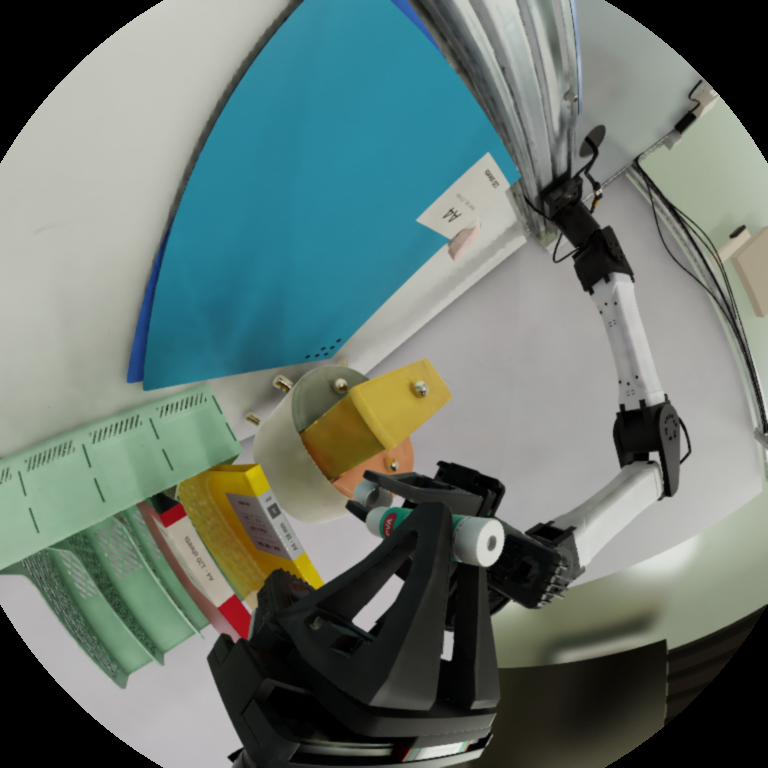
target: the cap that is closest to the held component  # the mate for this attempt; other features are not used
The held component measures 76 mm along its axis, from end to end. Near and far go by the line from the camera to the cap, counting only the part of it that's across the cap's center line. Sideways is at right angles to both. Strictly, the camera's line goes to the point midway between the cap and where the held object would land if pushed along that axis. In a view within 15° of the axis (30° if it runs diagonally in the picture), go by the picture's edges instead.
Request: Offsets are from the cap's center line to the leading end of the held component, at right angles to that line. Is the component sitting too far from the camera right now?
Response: No

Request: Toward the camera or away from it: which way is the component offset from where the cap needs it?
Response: Toward

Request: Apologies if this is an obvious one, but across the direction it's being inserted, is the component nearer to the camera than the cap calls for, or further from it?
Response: nearer

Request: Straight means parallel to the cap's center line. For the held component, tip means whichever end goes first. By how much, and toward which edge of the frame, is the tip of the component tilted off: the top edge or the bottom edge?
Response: 14.8° toward the bottom edge

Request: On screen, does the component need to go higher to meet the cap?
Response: Yes
